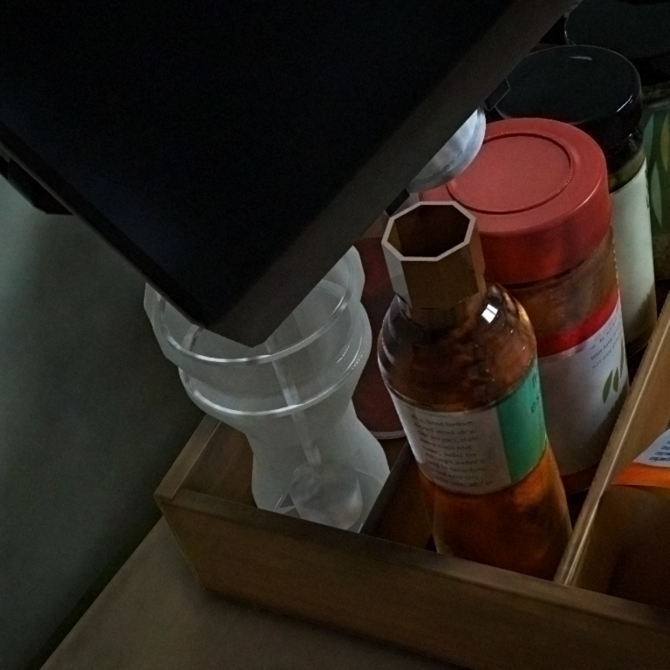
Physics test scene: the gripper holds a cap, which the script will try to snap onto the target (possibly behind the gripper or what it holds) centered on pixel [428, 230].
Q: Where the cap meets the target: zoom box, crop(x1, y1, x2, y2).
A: crop(290, 50, 590, 350)
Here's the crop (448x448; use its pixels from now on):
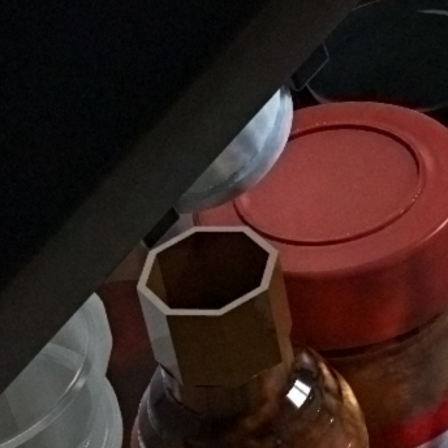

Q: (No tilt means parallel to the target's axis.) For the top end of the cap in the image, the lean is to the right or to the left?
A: left

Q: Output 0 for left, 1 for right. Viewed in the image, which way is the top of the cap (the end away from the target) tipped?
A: 0

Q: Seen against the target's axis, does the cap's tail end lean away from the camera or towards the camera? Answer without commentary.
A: towards

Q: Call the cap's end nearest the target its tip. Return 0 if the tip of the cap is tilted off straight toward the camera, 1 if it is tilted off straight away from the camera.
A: 1

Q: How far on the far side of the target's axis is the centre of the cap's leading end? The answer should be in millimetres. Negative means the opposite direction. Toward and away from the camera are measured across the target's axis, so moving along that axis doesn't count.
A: -3.6

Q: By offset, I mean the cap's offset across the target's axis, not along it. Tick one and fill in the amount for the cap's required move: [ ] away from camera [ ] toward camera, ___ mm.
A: Away from camera, 3.6 mm
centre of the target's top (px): [207, 269]
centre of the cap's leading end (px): [203, 132]
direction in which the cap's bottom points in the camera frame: [0.42, 0.42, 0.80]
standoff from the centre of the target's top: 30.0 mm
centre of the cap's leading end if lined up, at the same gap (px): [174, 125]
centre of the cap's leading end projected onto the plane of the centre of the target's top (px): [234, 277]
